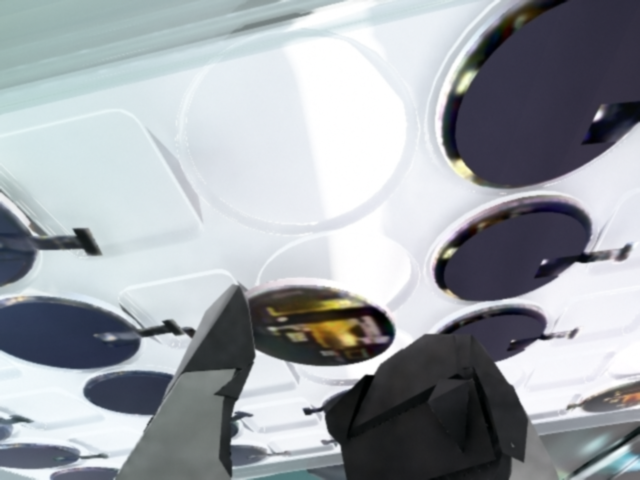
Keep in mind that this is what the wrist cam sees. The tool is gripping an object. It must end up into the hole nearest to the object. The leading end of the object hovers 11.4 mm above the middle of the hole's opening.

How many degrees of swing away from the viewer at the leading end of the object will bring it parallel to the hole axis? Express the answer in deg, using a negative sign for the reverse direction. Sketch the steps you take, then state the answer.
Leading end at (313, 323)
10 mm back along its center line: (310, 356)
If it were straight, that would be at (316, 355)
The difference has a component of 0.4 px away from the viewer
At about 1.72 px/mm, that's 0.4 / 1.72 = 0.2 mm
Its rear end leans asin(0.2 / 10) = 1° that way, so its leading end points toward the viewer
Final answer: +1
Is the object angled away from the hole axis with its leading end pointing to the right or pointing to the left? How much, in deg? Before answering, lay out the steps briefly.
Leading end at (313, 323)
10 mm back along its center line: (310, 356)
If it were straight, that would be at (316, 355)
The difference has a component of 6.4 px to the left
At about 3.73 px/mm, that's 6.4 / 3.73 = 1.7 mm
Its rear end leans asin(1.7 / 10) = 10° that way, so its leading end points to the right
Final answer: right, 10 degrees
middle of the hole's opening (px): (337, 289)
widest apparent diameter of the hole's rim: 161 px
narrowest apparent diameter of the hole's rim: 93 px
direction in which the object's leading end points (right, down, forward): [0.08, -0.76, 0.65]
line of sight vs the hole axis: 55 degrees
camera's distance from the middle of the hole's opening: 12.2 cm
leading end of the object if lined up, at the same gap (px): (341, 322)
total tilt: 10 degrees
